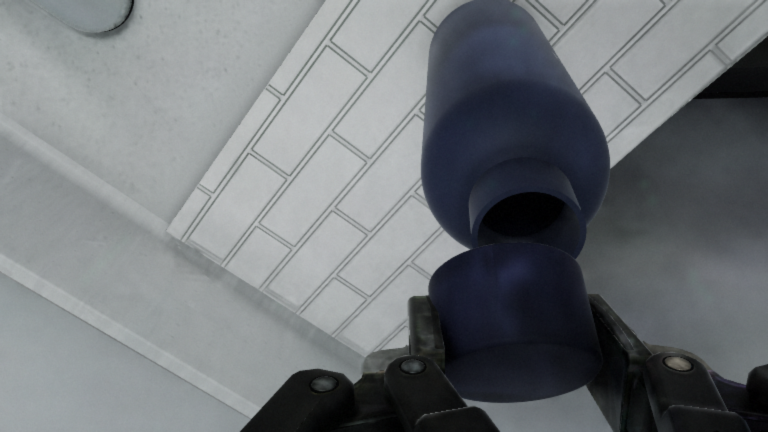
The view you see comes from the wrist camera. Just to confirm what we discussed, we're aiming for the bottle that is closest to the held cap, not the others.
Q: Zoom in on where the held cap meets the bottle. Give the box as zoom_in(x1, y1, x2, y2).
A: zoom_in(340, 112, 660, 432)
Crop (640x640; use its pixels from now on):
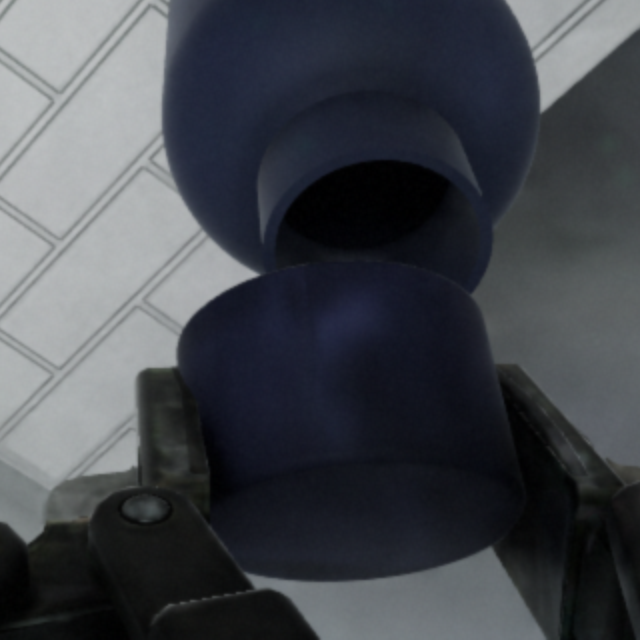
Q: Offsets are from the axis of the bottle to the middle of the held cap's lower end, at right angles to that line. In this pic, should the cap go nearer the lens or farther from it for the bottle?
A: Farther
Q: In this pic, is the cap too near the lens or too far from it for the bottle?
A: Too near
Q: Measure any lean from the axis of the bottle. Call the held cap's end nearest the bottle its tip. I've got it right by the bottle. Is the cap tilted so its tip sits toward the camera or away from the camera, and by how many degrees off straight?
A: Tip toward the camera, 24°
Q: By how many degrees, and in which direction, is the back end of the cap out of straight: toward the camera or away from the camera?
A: 24°, away from the camera
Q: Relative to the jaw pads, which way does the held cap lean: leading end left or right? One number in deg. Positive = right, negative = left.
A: 0
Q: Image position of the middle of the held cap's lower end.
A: (326, 340)
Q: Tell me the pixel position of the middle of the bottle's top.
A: (376, 248)
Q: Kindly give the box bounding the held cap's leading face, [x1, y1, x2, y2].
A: [176, 255, 482, 408]
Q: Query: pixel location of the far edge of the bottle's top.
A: (392, 338)
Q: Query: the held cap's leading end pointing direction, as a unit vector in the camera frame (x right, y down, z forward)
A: [-0.01, -0.80, 0.59]
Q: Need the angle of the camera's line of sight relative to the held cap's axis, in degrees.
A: 61
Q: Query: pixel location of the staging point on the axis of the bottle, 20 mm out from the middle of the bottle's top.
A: (393, 321)
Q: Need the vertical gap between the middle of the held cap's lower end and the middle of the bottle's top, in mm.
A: 28
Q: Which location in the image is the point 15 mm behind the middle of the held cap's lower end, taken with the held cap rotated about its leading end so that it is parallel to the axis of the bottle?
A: (337, 410)
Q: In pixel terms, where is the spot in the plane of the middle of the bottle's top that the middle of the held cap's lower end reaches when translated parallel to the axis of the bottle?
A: (311, 234)
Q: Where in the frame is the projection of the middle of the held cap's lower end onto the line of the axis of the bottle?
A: (401, 356)
